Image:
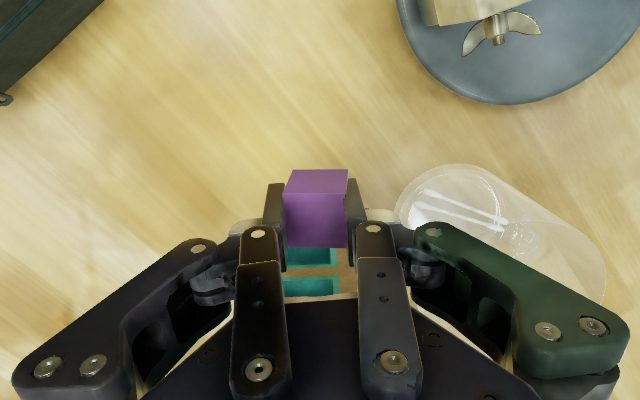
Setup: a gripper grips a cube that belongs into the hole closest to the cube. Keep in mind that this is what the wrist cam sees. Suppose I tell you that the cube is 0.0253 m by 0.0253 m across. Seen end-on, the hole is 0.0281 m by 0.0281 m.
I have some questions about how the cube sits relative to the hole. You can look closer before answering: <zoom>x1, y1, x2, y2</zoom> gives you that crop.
<zoom>180, 140, 420, 380</zoom>
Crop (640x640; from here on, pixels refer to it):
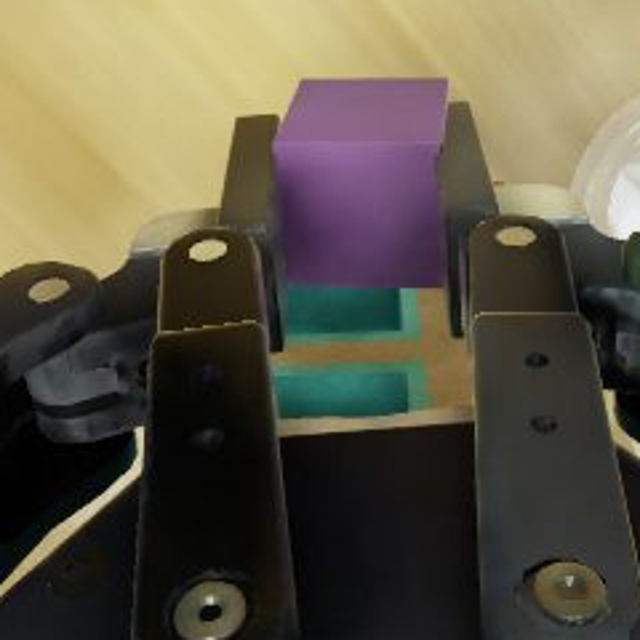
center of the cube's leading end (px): (373, 246)
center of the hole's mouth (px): (330, 421)
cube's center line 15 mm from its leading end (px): (368, 167)
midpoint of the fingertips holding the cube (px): (357, 168)
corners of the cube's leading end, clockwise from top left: (311, 208), (451, 209), (444, 290), (285, 287)
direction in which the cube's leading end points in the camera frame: [0.05, 0.89, 0.45]
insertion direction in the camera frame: [0.03, 0.92, 0.39]
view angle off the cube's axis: 58°
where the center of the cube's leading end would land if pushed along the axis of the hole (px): (378, 395)
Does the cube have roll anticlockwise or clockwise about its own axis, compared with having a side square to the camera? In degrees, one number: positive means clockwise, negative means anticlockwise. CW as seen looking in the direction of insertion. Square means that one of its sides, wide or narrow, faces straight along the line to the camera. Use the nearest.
8
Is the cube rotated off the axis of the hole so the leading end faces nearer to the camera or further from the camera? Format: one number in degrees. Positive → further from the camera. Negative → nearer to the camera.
4
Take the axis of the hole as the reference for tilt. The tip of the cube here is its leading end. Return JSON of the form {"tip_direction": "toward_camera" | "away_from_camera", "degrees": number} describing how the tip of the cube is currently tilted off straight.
{"tip_direction": "away_from_camera", "degrees": 4}
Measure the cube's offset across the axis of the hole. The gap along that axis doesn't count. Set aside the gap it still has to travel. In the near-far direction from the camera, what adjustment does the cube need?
Move it nearer the camera.
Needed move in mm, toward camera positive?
7 mm
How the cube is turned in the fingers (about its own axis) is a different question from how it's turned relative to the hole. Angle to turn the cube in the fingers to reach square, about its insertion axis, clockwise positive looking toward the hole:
-9°
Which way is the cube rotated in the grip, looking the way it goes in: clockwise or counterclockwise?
clockwise
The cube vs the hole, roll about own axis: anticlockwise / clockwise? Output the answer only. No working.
clockwise
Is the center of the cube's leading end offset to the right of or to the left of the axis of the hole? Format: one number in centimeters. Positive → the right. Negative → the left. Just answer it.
0.9
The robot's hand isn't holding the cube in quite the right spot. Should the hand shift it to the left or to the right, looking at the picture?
It should shift it to the left.
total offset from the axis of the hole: 1.1 cm
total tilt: 4°
